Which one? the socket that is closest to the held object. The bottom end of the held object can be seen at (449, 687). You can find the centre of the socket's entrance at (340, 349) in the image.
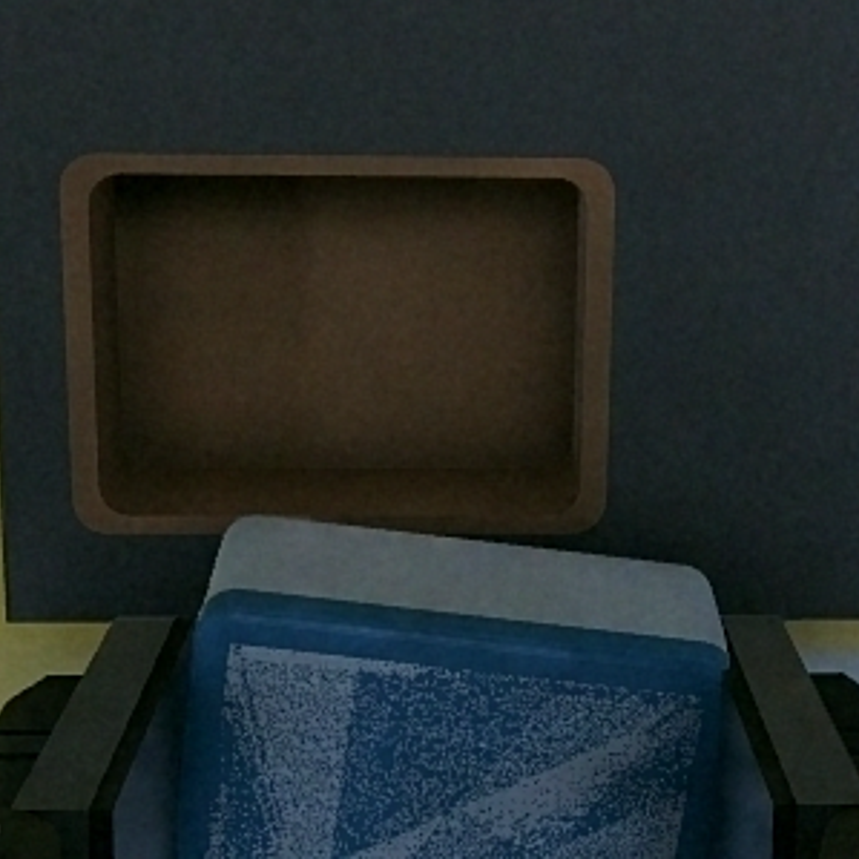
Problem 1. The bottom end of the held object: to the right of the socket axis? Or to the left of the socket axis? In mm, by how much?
right, 12 mm

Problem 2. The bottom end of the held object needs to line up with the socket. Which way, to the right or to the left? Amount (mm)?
left, 12 mm

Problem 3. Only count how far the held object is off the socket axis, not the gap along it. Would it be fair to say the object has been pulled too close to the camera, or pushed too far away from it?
pushed

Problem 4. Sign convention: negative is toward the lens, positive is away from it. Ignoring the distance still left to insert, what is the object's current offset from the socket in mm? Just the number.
29

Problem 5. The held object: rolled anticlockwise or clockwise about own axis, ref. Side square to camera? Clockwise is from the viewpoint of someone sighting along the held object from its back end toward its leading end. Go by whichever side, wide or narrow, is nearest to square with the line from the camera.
clockwise

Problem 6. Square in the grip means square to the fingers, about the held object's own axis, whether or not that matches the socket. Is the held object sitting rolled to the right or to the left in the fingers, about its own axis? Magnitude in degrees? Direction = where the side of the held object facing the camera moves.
right, 7°

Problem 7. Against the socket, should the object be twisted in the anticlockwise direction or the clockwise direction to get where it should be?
anticlockwise

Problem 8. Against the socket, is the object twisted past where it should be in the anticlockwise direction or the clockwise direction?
clockwise
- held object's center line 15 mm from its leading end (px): (448, 785)
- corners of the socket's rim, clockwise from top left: (86, 173), (588, 177), (579, 515), (99, 516)
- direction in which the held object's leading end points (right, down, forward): [-0.04, -0.25, 0.97]
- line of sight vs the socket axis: 19°
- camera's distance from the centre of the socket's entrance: 15.8 cm
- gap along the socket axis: 6 mm
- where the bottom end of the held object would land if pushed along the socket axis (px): (450, 654)
